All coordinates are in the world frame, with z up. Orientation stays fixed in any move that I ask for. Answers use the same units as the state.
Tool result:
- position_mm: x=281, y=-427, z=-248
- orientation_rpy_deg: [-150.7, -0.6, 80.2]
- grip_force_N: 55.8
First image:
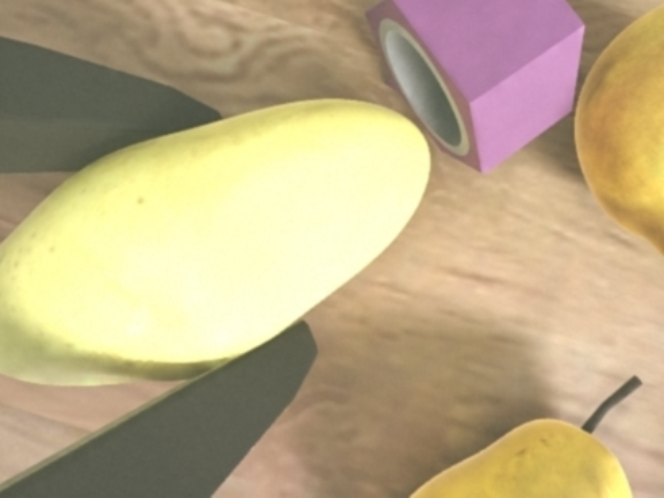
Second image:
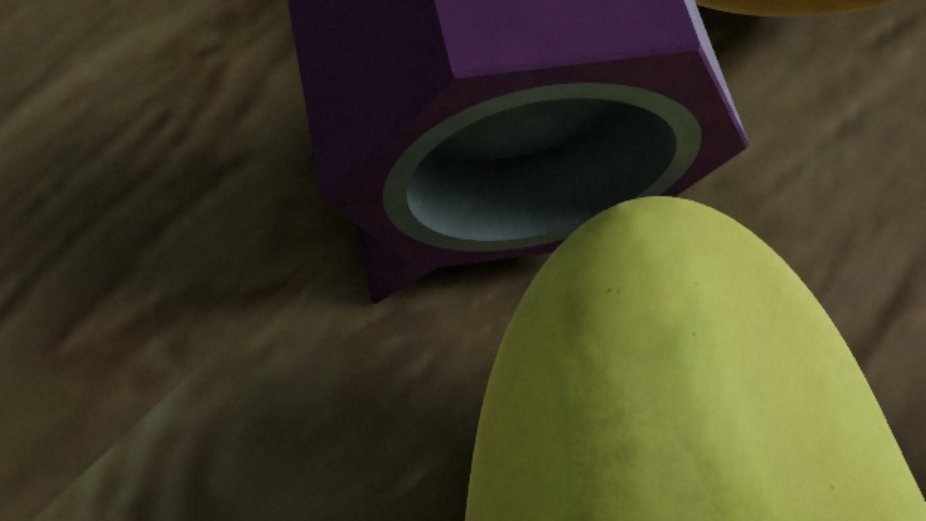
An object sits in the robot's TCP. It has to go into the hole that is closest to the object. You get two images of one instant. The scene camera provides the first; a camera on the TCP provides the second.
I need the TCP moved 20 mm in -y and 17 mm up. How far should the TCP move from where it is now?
x=0, y=-20, z=17
